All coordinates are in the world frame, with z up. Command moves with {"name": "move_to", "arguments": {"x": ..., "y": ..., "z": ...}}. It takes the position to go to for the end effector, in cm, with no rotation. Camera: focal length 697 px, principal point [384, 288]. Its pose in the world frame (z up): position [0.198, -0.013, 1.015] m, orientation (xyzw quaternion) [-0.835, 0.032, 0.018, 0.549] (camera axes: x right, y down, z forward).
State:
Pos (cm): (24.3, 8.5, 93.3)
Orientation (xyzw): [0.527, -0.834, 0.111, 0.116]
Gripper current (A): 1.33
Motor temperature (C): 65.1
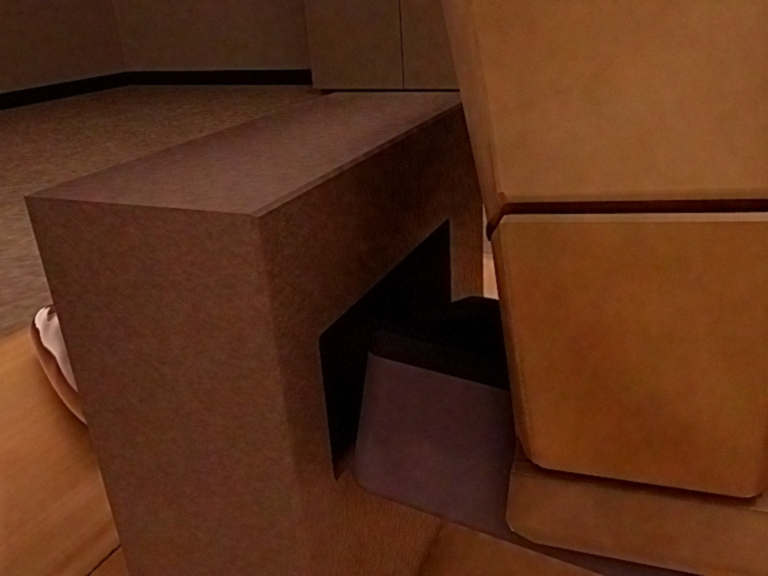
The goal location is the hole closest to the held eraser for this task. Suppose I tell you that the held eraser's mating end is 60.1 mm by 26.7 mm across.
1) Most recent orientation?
[0.527, -0.834, 0.111, 0.116]

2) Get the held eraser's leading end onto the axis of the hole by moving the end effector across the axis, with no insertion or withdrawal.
{"name": "move_to", "arguments": {"x": 24.4, "y": 8.7, "z": 94.0}}
